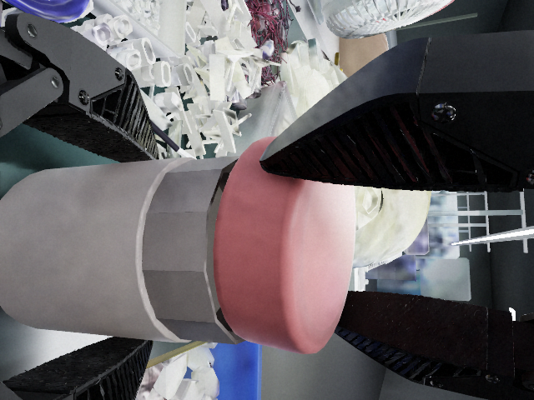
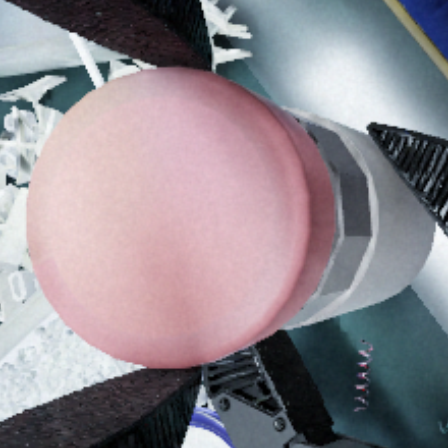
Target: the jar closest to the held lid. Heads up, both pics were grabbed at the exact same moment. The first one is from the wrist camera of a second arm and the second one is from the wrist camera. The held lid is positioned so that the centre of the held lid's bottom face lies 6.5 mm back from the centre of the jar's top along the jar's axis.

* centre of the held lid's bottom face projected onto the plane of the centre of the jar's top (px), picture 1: [252, 237]
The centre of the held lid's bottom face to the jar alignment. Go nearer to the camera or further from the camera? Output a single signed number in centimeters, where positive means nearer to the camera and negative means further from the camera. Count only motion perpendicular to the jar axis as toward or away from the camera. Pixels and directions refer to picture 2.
0.5
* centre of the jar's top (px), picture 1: [249, 247]
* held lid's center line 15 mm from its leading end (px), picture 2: [181, 217]
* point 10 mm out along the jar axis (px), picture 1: [273, 247]
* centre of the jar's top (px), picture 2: [234, 216]
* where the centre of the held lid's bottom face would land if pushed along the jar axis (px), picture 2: [219, 217]
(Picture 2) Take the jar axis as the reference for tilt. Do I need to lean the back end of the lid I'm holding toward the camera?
No.
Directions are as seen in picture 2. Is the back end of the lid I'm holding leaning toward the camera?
Yes.
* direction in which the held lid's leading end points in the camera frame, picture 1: [-0.90, -0.05, 0.44]
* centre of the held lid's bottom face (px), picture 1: [267, 237]
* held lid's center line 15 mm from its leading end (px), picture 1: [302, 240]
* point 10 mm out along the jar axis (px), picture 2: [215, 216]
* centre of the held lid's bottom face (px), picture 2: [206, 217]
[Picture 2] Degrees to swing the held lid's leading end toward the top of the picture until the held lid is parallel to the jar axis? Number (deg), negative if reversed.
-0.4
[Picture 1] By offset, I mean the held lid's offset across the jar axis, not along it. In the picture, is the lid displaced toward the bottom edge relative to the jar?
No
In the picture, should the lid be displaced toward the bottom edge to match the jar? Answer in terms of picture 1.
Yes
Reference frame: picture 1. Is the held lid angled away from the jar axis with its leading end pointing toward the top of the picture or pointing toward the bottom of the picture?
up
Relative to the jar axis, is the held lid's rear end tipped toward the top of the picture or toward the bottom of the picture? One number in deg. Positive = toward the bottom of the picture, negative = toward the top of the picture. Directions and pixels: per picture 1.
5.3
